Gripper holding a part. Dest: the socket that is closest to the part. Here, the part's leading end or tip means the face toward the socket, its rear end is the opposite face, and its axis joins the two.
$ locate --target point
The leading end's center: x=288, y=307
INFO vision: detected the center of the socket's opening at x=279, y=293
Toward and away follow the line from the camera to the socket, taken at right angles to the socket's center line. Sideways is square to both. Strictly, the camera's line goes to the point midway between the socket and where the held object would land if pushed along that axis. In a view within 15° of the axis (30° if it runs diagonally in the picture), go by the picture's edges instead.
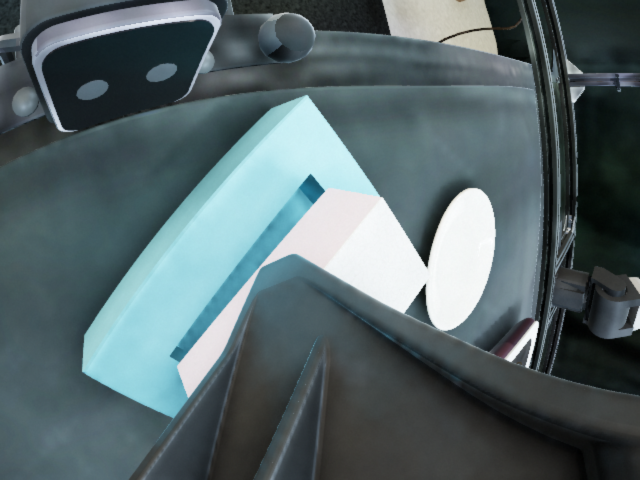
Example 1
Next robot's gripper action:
Tilt the part's rear end 5° toward the top of the picture, pivoting on its leading end. Move the part 2.2 mm toward the top of the picture and 2.1 mm nearer to the camera. Then push it straight in.
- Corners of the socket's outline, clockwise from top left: x=310, y=173, x=366, y=242, x=253, y=399, x=169, y=356
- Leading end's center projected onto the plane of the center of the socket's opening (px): x=280, y=302
